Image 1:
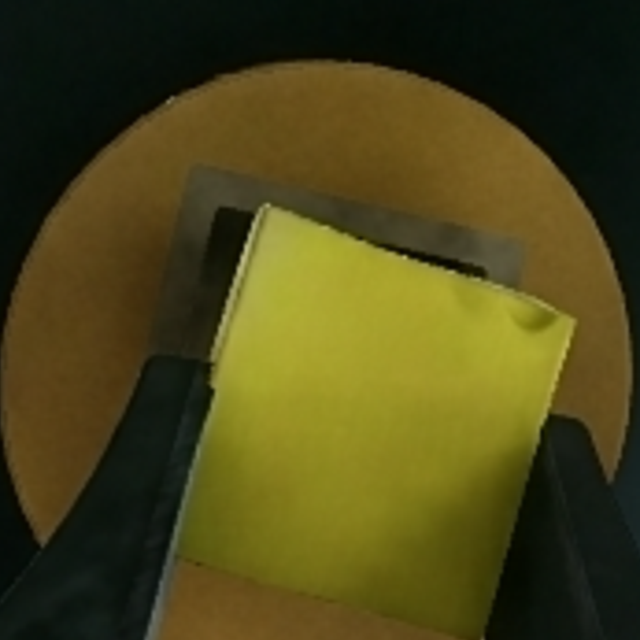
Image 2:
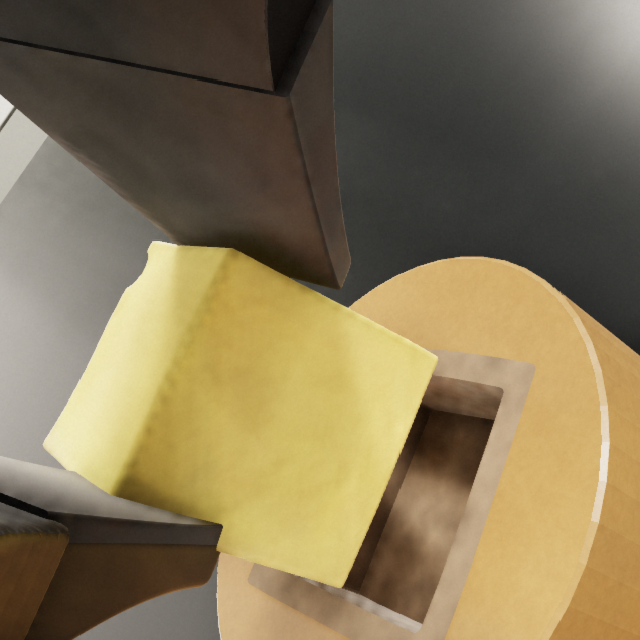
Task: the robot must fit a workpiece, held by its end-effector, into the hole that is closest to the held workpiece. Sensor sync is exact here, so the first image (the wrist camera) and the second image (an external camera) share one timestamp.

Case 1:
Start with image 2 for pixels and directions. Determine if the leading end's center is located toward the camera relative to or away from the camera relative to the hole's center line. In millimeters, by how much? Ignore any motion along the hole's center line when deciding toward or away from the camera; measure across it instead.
away, 1.2 mm

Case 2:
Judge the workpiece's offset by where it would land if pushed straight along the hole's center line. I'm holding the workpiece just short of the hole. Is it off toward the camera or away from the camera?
It's off away from the camera.

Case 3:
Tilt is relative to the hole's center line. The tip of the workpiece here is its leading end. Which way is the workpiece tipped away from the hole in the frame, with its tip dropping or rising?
rising

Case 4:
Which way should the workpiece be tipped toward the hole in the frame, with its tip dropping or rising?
dropping

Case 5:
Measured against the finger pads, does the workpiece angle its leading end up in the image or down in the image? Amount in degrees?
0°

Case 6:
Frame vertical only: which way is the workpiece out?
Toward the top

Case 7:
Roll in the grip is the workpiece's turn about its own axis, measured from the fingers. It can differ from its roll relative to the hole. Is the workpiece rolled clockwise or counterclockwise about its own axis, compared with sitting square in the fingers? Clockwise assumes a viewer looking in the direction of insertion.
clockwise

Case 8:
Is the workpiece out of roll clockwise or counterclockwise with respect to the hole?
clockwise

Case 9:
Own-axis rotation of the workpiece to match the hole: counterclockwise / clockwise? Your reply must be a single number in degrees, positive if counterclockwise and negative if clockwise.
5

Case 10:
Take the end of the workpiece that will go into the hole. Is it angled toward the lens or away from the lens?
Toward the lens

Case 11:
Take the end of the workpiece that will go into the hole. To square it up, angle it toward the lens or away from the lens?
Away from the lens
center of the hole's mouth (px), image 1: [323, 378]
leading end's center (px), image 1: [346, 391]
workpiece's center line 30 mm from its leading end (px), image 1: [367, 424]
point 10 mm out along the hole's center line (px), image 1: [328, 396]
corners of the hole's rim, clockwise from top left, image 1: [214, 205], [492, 262], [430, 549], [148, 497]
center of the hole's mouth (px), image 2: [382, 480]
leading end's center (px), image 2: [335, 444]
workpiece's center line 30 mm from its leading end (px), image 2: [158, 368]
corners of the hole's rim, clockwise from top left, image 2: [354, 363], [508, 386], [419, 635], [270, 564]
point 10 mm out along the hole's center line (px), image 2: [337, 459]
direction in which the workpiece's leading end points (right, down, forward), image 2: [0.72, 0.44, 0.53]
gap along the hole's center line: 10.6 mm
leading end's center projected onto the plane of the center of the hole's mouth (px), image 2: [383, 467]
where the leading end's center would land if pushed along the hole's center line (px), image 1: [340, 373]
